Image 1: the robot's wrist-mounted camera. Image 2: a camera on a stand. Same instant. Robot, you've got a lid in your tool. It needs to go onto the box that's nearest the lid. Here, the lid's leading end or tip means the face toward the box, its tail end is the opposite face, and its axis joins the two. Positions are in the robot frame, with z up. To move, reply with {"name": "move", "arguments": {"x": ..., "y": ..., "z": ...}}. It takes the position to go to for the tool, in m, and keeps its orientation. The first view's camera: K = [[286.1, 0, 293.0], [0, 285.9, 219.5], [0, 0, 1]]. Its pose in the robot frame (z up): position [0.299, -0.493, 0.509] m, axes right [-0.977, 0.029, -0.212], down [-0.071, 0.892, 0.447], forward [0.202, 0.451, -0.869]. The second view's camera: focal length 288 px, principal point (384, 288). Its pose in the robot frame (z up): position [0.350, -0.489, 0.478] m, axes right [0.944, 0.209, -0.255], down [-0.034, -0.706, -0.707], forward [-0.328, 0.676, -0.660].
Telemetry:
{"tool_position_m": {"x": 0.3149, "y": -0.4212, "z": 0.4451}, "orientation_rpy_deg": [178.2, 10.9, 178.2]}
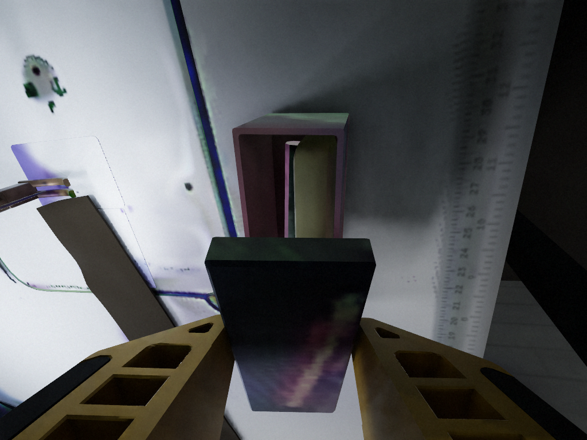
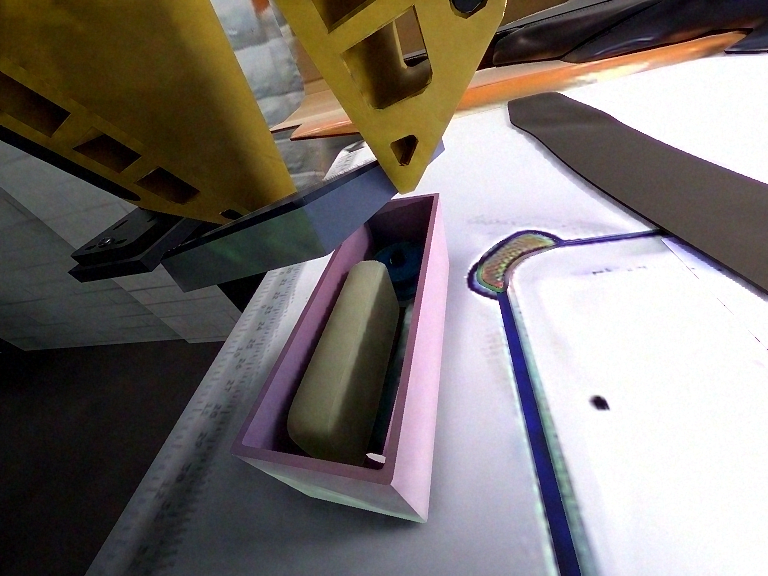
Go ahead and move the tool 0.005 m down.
{"name": "move", "arguments": {"x": 0.3149, "y": -0.4212, "z": 0.4401}}

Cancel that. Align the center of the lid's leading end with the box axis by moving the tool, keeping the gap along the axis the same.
{"name": "move", "arguments": {"x": 0.3179, "y": -0.4411, "z": 0.4451}}
